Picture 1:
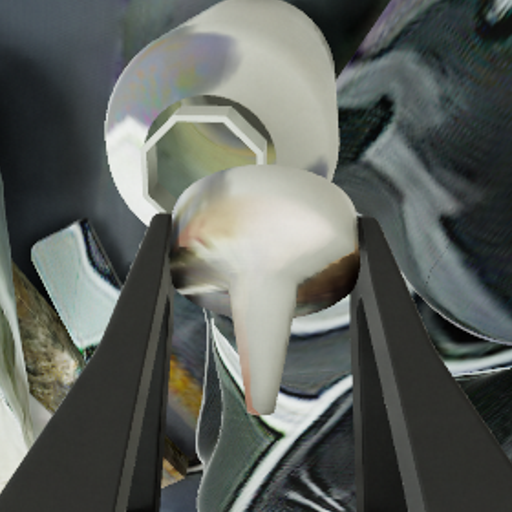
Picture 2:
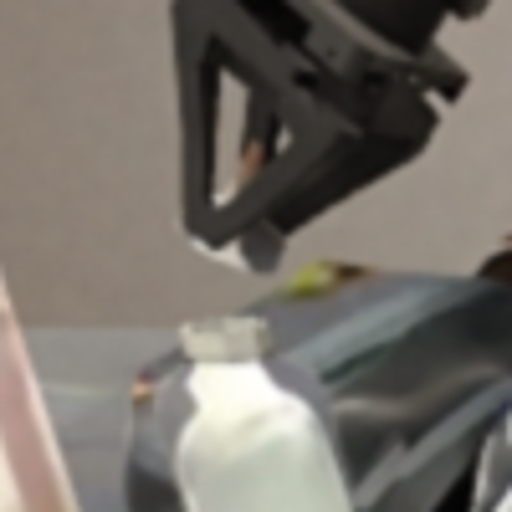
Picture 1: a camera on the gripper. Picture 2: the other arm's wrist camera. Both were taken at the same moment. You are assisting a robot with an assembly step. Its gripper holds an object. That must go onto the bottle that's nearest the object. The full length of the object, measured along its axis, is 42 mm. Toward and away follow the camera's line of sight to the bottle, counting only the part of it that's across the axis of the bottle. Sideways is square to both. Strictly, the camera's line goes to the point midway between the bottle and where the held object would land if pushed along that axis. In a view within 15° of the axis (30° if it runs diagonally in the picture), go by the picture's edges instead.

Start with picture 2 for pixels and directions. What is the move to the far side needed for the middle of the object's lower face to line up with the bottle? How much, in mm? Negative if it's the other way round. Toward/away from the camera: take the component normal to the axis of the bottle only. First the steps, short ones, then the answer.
Picture 2: leading end at x=226, y=249, bottle at x=223, y=325
Picture 1: leading end at x=264, y=221, bottle at x=201, y=175
Let g be the gap along the axis, d the offset away from picture 2's camera, and s the offset to the right in picture 2
s ≈ 8.1 mm
In picture 2 it looks 26.7 mm out along the axis: 0.99 g + 0.15 d = 26.7
In picture 1 it looks 2.7 mm out along the axis: 0.37 g - 0.74 d + 0.56 s = 2.7
Solving: g = 24.7 mm, d = 14.8 mm
Answer: -14.8
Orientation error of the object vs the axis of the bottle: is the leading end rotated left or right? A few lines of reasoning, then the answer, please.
Leading end at x=226, y=249
30 mm back along its center line: x=249, y=174
If it were straight, that would be at x=205, y=162
The difference has a component of 40.5 px right
At about 2.82 px/mm, that's 40.5 / 2.82 = 14.4 mm
Its rear end leans asin(14.4 / 30) = 29° that way, so its leading end points left
Answer: left
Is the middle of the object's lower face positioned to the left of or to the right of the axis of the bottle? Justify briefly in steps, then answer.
Leading end at x=226, y=249, bottle at x=223, y=325
Gap along the axis ≈ 24.8 mm
Pushed straight on, it lands at x=243, y=317
Its miss has a component of 22.0 px right
Scale that way ≈ 2.71 px/mm
Offset = 22.0 / 2.71 = 8.1 mm
Answer: right
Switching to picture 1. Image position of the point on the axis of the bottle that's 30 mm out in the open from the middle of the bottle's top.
x=177, y=225
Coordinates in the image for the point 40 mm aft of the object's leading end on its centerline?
x=261, y=406
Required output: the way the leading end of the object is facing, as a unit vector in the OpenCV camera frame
[0.02, -0.67, 0.74]
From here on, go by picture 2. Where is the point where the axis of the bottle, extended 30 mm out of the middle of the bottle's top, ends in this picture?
x=201, y=240
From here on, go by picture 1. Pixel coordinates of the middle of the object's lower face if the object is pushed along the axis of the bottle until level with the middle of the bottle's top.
x=273, y=180
